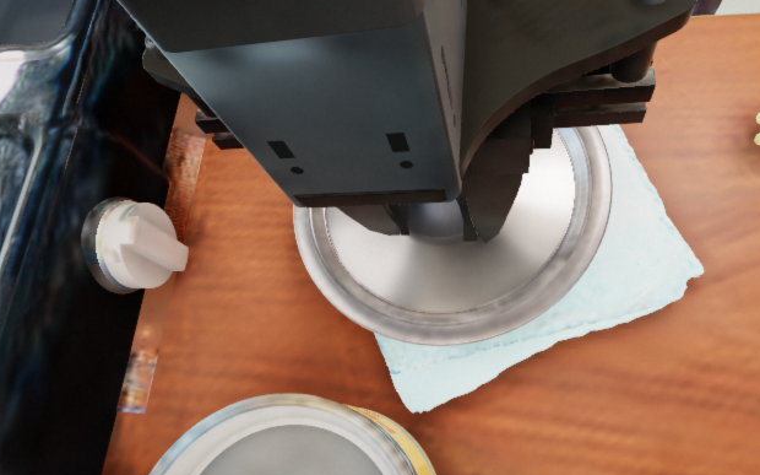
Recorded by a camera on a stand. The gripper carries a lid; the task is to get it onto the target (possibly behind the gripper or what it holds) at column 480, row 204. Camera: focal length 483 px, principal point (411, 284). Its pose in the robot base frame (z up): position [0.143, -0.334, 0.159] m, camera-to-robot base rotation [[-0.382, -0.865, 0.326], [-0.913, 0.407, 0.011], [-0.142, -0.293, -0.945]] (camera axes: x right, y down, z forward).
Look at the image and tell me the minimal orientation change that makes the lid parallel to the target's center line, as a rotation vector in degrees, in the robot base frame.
[3, -1, 0]

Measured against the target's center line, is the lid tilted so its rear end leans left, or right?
Left

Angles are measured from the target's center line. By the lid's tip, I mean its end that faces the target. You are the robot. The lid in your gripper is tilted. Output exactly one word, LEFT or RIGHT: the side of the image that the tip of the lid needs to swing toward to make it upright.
LEFT

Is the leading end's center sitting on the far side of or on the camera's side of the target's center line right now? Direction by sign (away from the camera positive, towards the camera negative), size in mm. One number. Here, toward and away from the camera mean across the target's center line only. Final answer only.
-1

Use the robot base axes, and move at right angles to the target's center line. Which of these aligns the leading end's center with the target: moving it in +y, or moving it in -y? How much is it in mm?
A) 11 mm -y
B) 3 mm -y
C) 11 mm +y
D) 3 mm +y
A

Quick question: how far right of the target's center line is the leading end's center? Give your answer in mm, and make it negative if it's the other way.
-12

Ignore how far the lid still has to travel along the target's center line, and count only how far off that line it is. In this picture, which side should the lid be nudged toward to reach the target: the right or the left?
It should be nudged toward the right.

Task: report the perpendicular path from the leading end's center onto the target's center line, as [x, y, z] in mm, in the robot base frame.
[-3.4, -11.3, 0.0]

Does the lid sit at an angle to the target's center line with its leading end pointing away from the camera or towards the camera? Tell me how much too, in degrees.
0 degrees

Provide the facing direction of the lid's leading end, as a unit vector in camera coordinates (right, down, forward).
[0.20, 0.28, 0.94]

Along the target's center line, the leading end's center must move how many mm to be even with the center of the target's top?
13 mm

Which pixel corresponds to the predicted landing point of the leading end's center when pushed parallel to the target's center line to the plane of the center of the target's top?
(446, 209)
